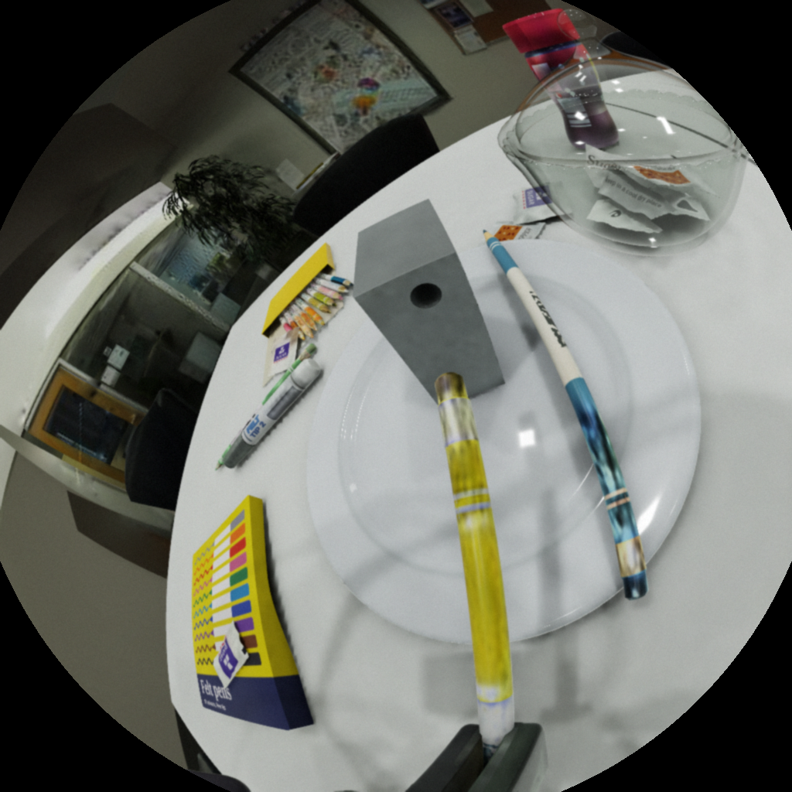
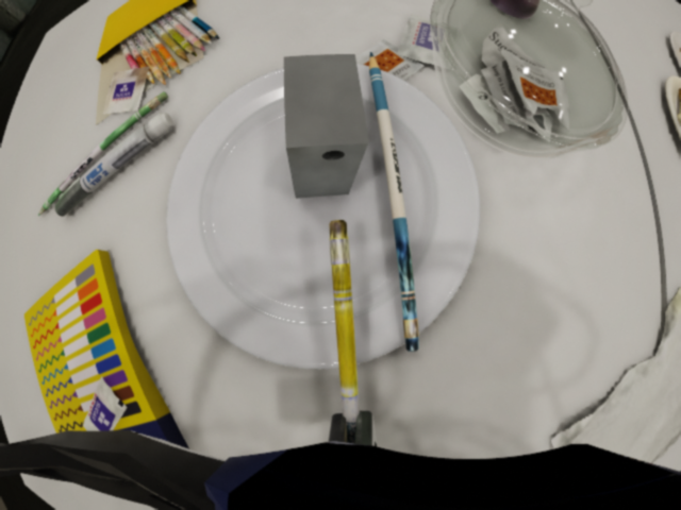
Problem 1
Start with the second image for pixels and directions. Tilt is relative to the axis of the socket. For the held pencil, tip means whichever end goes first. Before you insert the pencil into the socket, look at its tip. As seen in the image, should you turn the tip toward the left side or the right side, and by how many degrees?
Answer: The left side, 2 degrees
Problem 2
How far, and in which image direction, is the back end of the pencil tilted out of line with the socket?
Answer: 2° to the left
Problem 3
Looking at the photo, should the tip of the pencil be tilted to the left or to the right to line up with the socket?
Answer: To the left.
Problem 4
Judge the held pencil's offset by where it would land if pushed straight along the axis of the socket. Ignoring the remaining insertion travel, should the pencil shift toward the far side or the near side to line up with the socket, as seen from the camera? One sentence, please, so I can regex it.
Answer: It should shift toward the near side.
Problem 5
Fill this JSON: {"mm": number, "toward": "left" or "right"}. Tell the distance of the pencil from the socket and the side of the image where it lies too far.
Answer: {"mm": 1, "toward": "left"}
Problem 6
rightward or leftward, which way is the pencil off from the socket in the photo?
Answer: leftward
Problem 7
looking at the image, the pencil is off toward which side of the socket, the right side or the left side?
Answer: the left side
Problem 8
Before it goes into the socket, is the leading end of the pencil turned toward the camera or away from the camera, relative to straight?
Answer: toward
